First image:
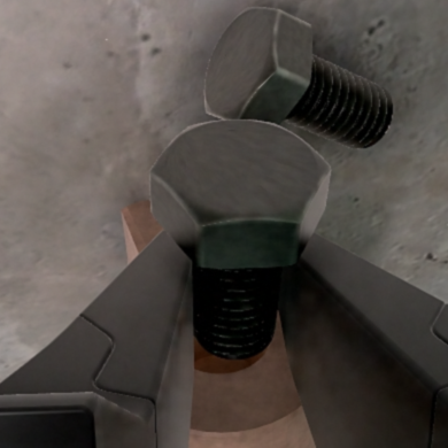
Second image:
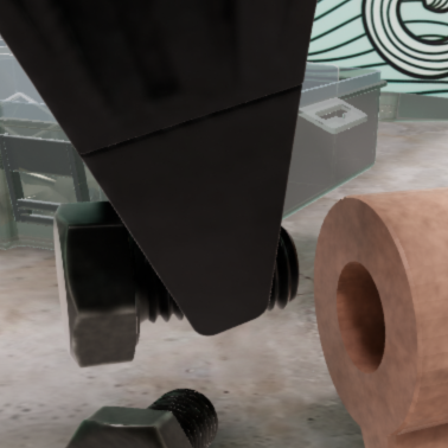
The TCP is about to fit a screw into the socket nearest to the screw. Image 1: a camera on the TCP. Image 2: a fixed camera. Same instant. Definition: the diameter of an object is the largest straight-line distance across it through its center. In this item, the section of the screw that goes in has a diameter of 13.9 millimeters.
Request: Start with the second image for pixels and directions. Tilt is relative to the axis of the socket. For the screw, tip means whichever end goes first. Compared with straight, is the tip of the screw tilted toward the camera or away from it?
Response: The tip is tilted 2° toward the camera.
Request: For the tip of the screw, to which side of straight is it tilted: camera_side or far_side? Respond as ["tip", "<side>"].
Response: ["tip", "camera_side"]
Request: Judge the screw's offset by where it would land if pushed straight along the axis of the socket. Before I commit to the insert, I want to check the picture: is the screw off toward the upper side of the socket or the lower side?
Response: It's off toward the upper side in the picture.
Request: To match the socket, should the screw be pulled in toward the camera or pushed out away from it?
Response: Pushed out
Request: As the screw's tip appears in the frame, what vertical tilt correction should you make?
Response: Tip tilted up
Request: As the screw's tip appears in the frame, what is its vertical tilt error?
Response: Tip tilted down
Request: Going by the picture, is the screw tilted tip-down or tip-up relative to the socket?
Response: tip-down
